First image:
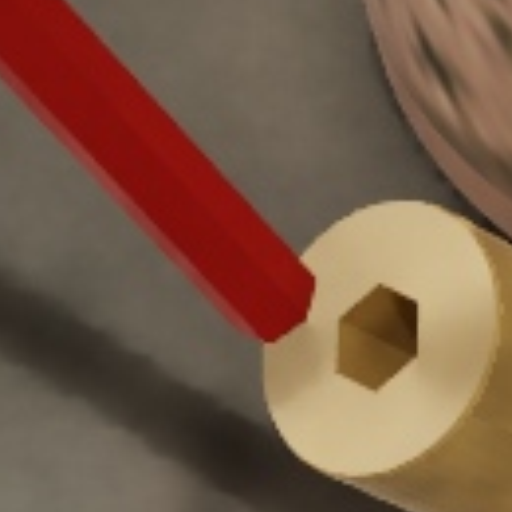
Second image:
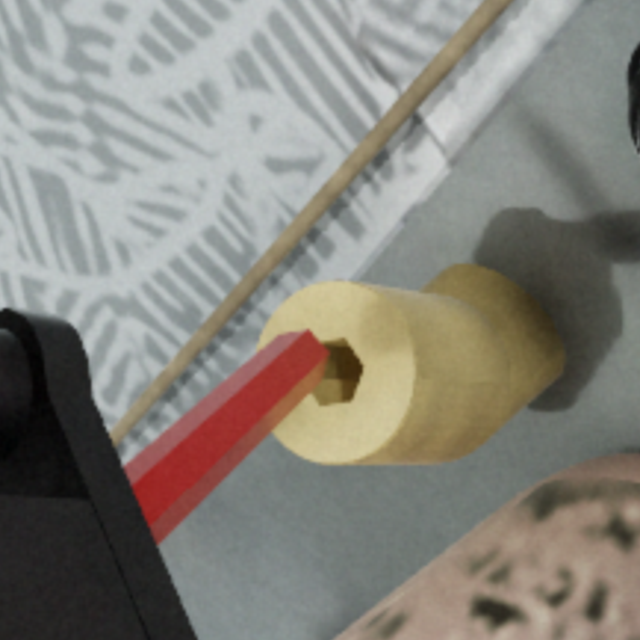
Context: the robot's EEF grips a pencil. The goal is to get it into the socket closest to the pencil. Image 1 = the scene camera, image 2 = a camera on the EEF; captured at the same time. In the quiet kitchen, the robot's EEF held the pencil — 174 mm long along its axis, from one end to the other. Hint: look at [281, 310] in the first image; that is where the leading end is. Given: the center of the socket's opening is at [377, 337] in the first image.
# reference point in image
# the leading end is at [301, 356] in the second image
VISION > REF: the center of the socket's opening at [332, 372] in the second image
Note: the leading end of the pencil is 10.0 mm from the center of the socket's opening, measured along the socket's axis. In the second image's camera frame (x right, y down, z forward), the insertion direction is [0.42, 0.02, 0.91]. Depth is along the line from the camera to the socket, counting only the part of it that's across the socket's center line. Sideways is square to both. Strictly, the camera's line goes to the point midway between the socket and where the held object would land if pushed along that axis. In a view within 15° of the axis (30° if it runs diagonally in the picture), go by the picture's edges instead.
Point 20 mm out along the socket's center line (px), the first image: [220, 259]
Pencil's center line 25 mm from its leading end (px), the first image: [89, 101]
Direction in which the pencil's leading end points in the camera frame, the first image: [0.49, 0.53, 0.70]
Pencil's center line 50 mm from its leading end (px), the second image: [170, 477]
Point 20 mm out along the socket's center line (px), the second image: [251, 366]
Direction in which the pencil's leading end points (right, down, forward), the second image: [0.19, -0.25, 0.95]
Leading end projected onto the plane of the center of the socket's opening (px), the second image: [340, 359]
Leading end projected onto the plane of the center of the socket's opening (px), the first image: [358, 348]
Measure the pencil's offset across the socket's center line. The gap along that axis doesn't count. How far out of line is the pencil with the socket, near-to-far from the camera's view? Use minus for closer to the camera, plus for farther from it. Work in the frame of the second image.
-0.9 mm
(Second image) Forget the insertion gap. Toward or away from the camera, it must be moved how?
Away from the camera
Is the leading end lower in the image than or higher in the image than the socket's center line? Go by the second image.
Higher
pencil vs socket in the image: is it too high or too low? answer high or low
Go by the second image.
high
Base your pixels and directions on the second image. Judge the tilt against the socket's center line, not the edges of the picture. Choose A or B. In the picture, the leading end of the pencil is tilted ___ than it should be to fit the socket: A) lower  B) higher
B
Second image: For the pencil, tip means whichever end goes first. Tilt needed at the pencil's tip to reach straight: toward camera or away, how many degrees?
Toward, 14°
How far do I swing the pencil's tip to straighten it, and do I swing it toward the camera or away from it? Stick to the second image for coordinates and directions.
14°, toward the camera
